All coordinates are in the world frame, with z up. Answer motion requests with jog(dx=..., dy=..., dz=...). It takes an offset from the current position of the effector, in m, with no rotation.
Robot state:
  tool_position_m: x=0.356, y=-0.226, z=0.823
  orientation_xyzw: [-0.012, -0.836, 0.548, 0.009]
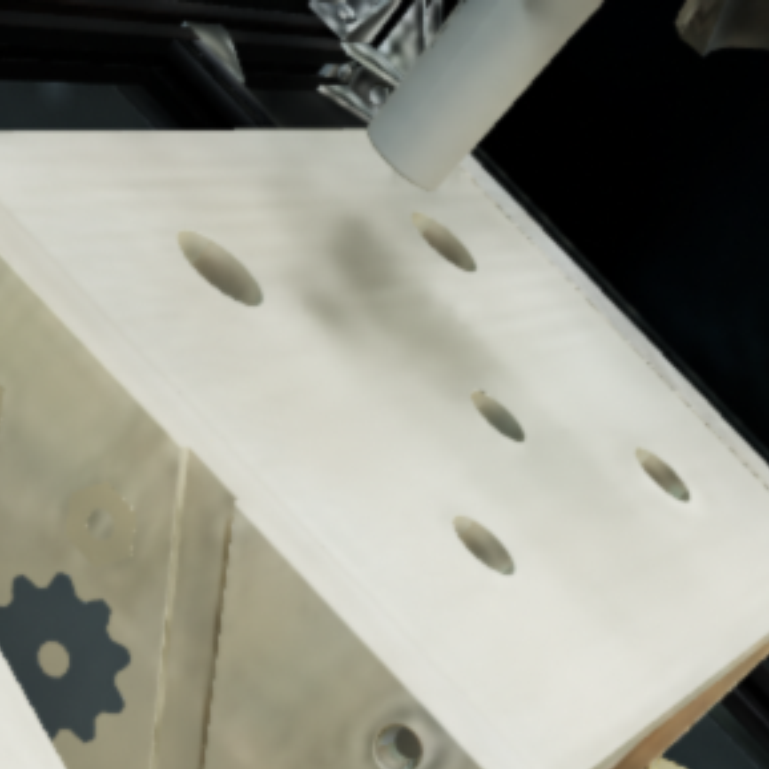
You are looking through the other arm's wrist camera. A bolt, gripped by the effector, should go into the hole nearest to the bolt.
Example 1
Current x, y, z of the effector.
x=0.356, y=-0.226, z=0.823
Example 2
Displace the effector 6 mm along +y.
jog(dx=0.000, dy=0.006, dz=0.000)
